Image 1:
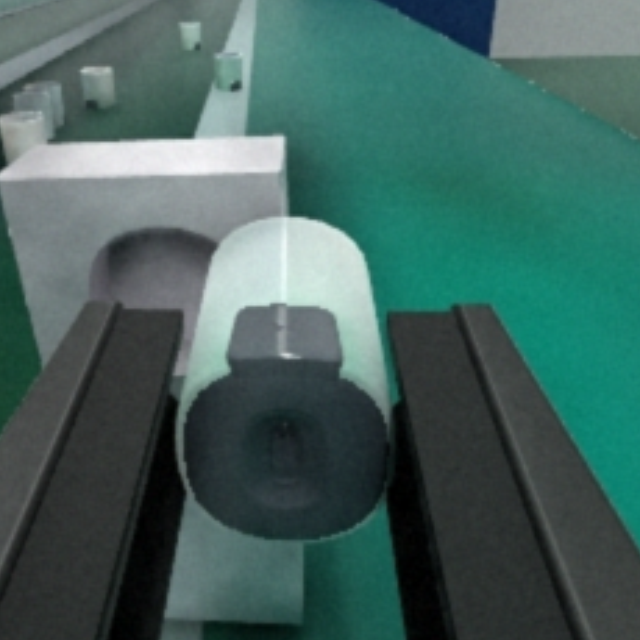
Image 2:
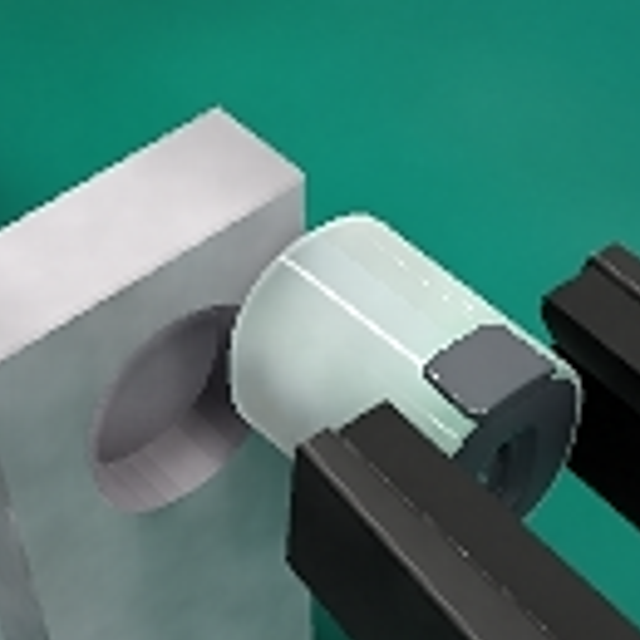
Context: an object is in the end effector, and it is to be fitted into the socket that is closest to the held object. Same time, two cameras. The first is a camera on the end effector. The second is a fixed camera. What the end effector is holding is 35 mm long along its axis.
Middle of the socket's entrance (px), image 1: (168, 305)
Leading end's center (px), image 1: (287, 296)
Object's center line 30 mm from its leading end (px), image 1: (285, 427)
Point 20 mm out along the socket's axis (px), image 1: (139, 382)
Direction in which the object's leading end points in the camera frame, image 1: [0.07, -0.39, 0.92]
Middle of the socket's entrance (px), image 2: (181, 413)
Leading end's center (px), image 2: (311, 323)
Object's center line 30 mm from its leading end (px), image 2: (472, 453)
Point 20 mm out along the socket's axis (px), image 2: (279, 505)
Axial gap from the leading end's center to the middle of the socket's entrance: 0.3 mm
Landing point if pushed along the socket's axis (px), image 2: (309, 322)
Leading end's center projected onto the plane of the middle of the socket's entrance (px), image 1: (287, 295)
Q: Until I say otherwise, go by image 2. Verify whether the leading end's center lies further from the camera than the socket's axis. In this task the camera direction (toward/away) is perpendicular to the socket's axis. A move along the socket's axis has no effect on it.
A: Yes
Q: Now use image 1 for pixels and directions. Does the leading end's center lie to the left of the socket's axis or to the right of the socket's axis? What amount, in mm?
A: Right, 19.8 mm
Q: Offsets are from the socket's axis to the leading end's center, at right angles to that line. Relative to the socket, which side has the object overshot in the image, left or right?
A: Right
